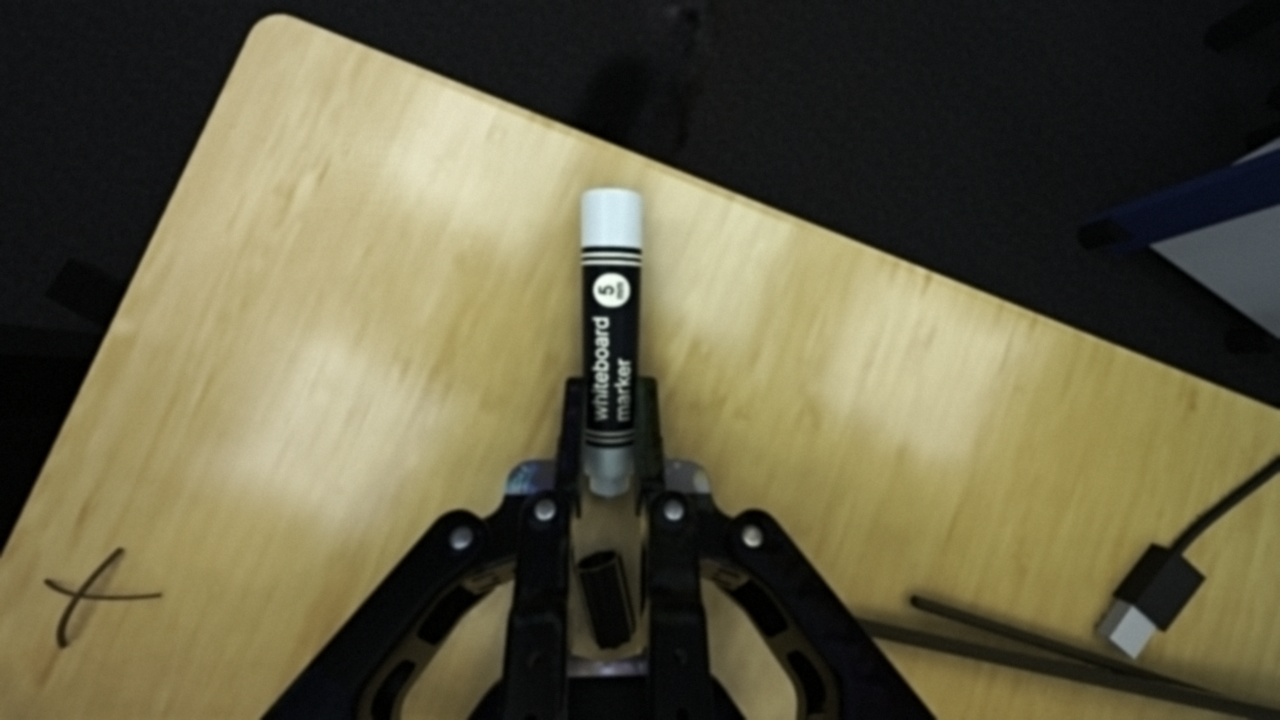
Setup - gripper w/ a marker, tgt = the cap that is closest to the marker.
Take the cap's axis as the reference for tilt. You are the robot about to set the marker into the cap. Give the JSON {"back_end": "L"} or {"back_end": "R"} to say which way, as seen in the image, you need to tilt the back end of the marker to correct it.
{"back_end": "L"}
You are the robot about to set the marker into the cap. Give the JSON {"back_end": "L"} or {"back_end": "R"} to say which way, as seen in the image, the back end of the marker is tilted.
{"back_end": "R"}
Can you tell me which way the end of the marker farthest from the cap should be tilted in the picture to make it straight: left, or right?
Left
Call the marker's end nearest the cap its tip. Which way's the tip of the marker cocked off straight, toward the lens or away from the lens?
Away
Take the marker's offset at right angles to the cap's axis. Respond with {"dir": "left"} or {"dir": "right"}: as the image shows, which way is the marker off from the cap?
{"dir": "right"}
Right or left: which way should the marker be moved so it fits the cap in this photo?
left
